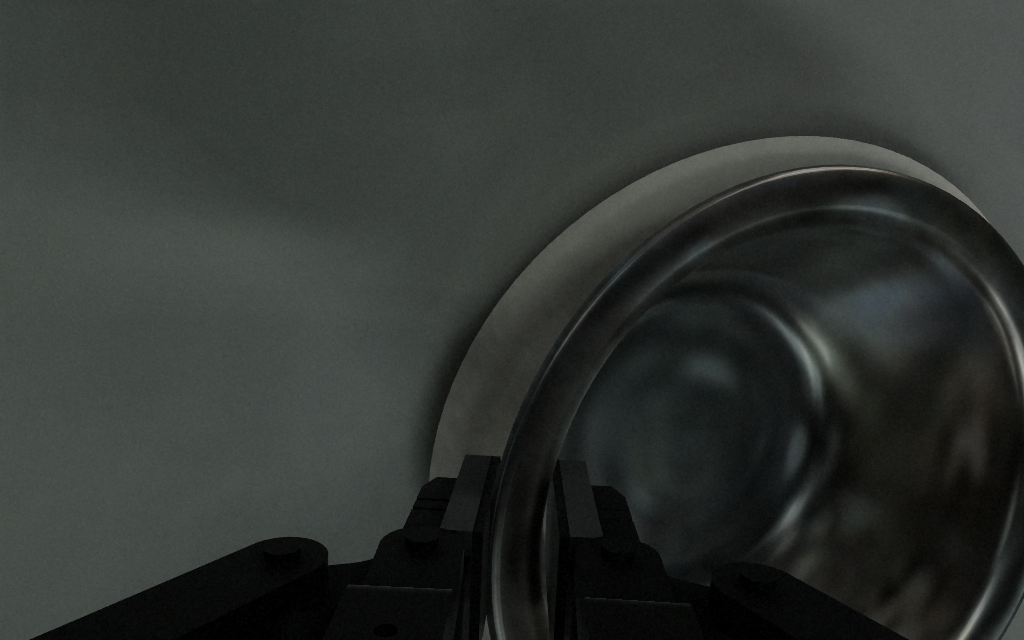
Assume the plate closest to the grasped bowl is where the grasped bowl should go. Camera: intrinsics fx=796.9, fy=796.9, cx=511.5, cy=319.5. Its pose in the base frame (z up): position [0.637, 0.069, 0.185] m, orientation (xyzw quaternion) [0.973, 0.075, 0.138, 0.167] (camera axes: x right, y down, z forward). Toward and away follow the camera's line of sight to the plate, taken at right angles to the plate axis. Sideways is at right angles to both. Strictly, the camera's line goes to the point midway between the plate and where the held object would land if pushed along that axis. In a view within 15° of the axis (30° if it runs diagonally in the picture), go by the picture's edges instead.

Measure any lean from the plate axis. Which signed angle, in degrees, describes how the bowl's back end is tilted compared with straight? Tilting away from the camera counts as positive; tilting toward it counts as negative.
-2°
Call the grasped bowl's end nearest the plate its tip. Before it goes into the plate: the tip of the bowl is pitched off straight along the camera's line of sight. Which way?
Away from the lens
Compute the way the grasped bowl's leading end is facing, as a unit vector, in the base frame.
[-0.07, -0.17, -0.98]
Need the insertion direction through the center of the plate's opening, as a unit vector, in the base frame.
[0.00, 0.00, -1.00]
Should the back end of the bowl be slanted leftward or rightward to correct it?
It should be slanted leftward.
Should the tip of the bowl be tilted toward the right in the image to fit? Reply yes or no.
yes
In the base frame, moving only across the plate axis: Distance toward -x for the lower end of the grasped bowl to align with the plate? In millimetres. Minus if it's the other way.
-29.5
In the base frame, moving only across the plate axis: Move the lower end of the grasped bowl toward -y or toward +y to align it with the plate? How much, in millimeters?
-y, 11.4 mm
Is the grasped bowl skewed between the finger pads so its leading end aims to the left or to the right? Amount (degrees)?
Left, 22 deg
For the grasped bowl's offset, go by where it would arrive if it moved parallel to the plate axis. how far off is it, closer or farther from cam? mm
closer, 30.5 mm
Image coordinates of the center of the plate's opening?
[755, 465]
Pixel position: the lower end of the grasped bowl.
[685, 438]
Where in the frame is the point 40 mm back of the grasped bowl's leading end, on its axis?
[791, 502]
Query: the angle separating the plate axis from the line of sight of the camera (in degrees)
44 deg
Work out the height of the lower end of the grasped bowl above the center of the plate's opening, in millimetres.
8.7 mm
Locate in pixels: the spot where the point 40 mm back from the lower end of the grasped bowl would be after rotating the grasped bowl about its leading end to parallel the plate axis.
[771, 531]
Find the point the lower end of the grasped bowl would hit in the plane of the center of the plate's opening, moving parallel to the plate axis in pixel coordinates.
[671, 422]
